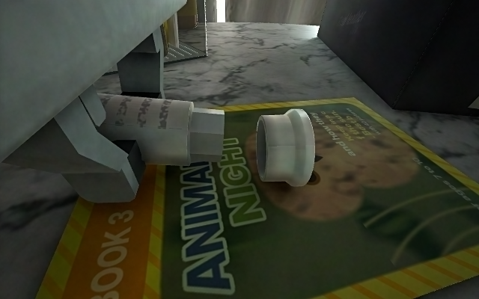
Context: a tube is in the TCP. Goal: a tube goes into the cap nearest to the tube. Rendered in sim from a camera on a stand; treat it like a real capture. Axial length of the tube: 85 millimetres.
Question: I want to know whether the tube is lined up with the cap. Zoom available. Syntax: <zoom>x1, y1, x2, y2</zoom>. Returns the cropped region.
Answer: <zoom>30, 0, 290, 260</zoom>
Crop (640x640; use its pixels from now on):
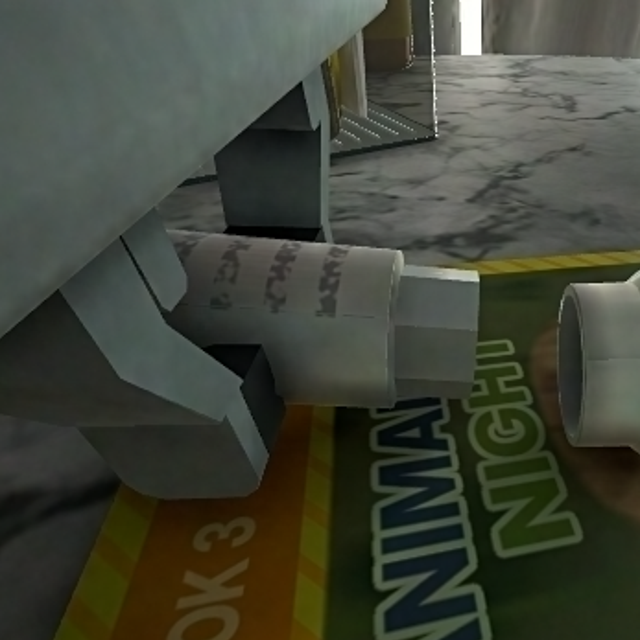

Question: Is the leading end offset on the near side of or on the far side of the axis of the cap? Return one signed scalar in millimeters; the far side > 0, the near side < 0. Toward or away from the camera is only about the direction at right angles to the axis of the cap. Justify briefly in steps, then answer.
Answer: Leading end at (474, 335), cap at (568, 365)
Gap along the axis ≈ 16.8 mm
Pushed straight in, it lands at (563, 333)
Its miss has a component of 4.4 px to the far side
Scale that way ≈ 0.89 px/mm
Offset = 4.4 / 0.89 = 4.9 mm
=> 4.9

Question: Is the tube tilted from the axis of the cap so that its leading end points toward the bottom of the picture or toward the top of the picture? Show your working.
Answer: Leading end at (474, 335)
50 mm back along its center line: (182, 315)
If it were straight, that would be at (196, 340)
The difference has a component of 23.6 px toward the top of the picture
At about 5.68 px/mm, that's 23.6 / 5.68 = 4.2 mm
Its back end leans asin(4.2 / 50) = 5° that way, so its leading end points toward the bottom of the picture
=> Down

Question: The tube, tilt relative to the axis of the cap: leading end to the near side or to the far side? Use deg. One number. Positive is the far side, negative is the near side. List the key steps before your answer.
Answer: If it were straight, the tube would be seen about 92° from end-on
It's seen about 87° from end-on
Its back end leans 92 - 87 = 5° to the near side, so its leading end points to the far side
=> 5
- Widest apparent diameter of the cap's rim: 141 px
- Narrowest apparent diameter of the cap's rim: 24 px
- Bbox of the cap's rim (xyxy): [558, 295, 582, 436]
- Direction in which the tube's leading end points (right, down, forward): [0.99, 0.06, 0.15]
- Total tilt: 7°
